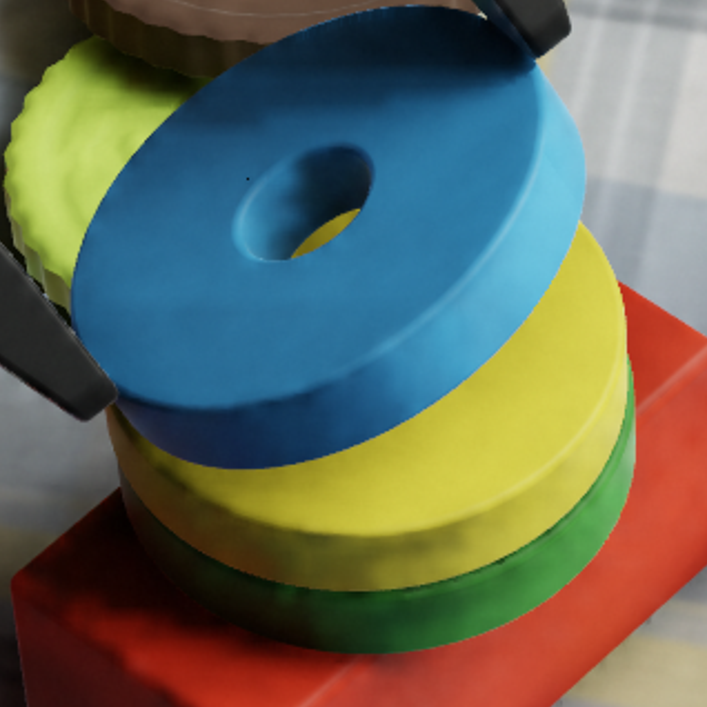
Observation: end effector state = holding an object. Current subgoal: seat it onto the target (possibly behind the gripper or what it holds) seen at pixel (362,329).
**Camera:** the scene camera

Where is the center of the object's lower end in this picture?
(348, 264)

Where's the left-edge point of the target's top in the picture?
(96, 349)

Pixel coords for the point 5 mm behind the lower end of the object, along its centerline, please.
(319, 224)

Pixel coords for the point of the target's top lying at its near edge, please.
(378, 533)

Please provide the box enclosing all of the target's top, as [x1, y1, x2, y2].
[97, 137, 626, 533]

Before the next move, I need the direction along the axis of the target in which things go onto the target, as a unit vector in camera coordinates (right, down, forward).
[0.04, 0.68, 0.74]

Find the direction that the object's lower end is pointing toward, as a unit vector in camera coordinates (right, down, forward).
[0.46, 0.65, 0.60]

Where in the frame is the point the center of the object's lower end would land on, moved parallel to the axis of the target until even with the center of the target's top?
(354, 349)

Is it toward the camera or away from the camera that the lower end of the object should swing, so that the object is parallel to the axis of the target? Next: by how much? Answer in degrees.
6° away

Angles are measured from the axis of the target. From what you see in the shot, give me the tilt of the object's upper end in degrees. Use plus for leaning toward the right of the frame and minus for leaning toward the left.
-25°

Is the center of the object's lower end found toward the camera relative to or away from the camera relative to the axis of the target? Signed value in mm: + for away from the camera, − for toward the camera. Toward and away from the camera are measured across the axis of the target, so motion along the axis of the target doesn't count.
-2.2
